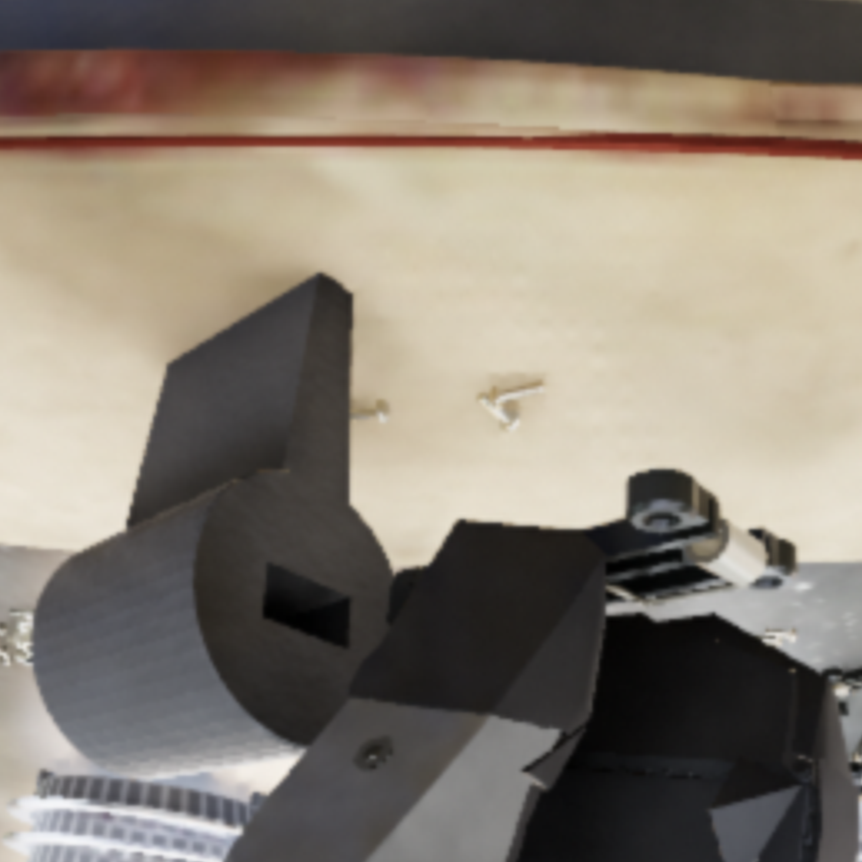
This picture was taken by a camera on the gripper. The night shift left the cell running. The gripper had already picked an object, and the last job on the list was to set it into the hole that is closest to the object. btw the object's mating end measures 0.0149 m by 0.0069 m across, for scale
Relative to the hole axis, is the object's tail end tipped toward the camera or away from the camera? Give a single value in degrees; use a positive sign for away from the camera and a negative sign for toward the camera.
-4
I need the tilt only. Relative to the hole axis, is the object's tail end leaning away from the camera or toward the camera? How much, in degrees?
toward, 4°
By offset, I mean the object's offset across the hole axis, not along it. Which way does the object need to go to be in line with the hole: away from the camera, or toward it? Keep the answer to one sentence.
It needs to go toward the camera.
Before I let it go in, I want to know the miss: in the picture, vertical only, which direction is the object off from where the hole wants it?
Down
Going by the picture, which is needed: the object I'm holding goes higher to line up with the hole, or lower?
higher
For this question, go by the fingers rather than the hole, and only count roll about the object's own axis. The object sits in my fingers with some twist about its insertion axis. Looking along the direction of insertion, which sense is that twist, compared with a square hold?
Counterclockwise
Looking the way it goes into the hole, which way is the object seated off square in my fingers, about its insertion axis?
Counterclockwise
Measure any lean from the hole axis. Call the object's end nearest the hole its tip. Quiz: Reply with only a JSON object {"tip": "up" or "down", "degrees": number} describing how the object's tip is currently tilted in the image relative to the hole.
{"tip": "up", "degrees": 5}
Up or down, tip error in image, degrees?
Up 5°
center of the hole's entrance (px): (308, 606)
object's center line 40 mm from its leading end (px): (683, 561)
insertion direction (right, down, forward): [-0.78, 0.38, 0.50]
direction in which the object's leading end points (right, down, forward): [-0.77, 0.30, 0.57]
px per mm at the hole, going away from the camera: 4.9
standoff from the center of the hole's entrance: 18.7 mm
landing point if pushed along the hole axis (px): (331, 640)
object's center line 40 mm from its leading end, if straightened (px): (684, 529)
